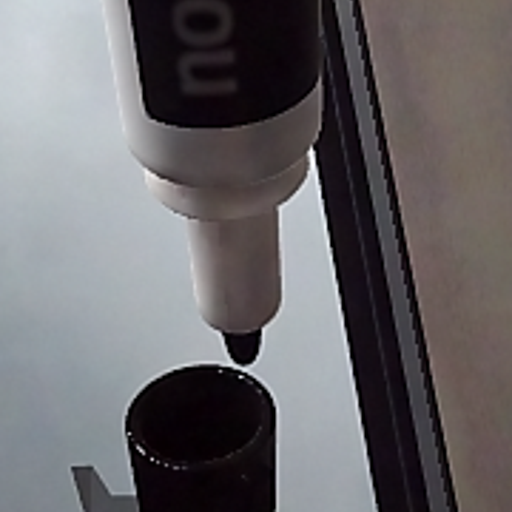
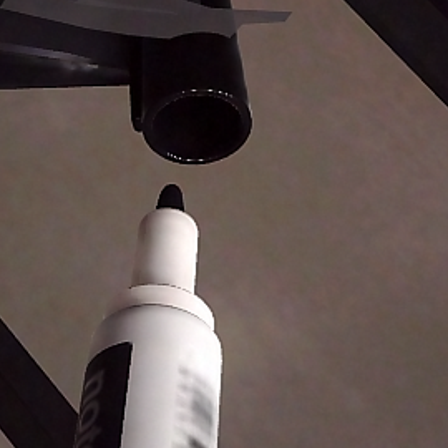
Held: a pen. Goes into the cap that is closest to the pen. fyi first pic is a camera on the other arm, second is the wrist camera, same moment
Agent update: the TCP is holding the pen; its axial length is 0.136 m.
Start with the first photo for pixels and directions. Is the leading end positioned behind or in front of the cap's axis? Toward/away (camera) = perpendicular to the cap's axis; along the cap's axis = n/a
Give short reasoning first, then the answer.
The first photo: leading end at (244, 361), cap at (200, 413)
The second photo: leading end at (172, 186), cap at (197, 129)
Let g be the gap along the axis, d the offset away from the first photo's camera, and s the offset to the right in the first photo
s ≈ 4.3 mm
In the first photo it looks 4.1 mm out along the axis: 0.73 g + 0.68 d - 0.02 s = 4.1
In the second photo it looks -3.8 mm across the axis (right is positive): 0.81 d - 0.58 s = -3.8
Solving: g = 7.2 mm, d = -1.6 mm
=> In front
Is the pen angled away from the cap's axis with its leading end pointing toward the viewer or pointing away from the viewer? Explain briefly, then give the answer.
If it were straight, the pen would be seen about 50° from end-on
It's seen about 40° from end-on
Its rear end leans 50 - 40 = 10° toward the viewer, so its leading end points away from the viewer
=> Away
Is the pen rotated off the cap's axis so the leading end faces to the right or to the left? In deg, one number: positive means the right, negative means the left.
2
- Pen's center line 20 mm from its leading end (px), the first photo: (229, 193)
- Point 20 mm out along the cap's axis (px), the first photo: (187, 236)
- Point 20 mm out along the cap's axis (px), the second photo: (208, 250)
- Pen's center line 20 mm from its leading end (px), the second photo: (160, 303)
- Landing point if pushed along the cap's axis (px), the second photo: (169, 145)
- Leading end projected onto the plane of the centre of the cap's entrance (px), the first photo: (247, 421)
